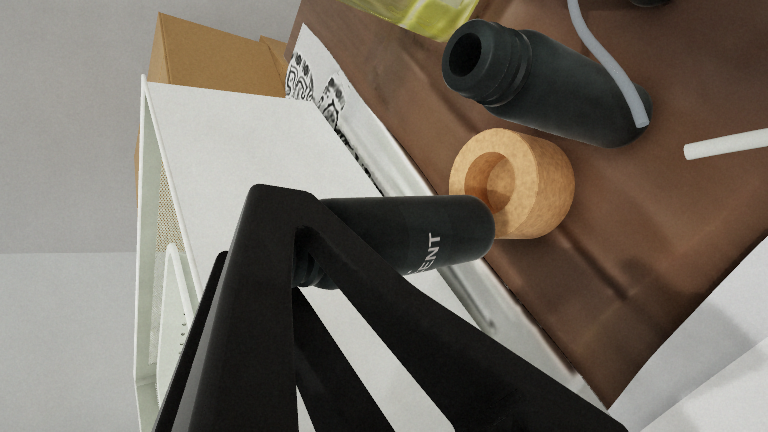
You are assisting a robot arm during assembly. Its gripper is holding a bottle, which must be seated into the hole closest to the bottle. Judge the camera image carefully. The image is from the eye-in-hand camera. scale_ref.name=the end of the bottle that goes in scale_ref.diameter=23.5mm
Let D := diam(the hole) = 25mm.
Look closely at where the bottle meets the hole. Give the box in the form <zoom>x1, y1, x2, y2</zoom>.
<zoom>290, 60, 560, 330</zoom>
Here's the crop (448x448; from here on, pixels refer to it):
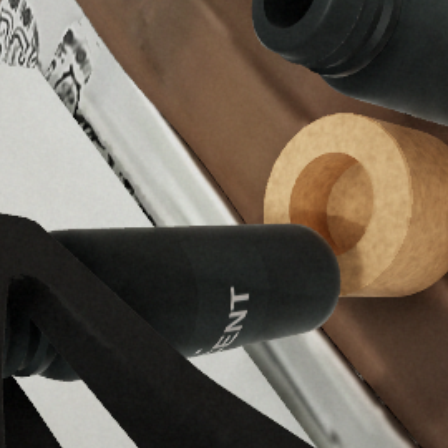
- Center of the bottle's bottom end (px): (296, 278)
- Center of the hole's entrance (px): (328, 204)
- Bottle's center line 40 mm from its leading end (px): (161, 293)
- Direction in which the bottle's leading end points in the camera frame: [0.73, -0.05, 0.68]
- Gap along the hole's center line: 17.5 mm
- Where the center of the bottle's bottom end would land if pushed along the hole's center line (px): (348, 279)
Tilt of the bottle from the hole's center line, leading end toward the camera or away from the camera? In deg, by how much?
Away, 6°
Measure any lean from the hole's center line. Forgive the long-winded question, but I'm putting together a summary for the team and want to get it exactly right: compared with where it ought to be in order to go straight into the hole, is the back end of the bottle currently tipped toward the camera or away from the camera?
Toward
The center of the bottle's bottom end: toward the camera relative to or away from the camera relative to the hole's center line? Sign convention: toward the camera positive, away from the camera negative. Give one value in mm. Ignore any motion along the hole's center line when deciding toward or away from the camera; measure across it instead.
7.7
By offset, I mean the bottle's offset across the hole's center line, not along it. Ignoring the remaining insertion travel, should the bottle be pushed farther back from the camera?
Yes.
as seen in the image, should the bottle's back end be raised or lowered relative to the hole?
it should be raised.
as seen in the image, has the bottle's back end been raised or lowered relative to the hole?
it's been lowered.
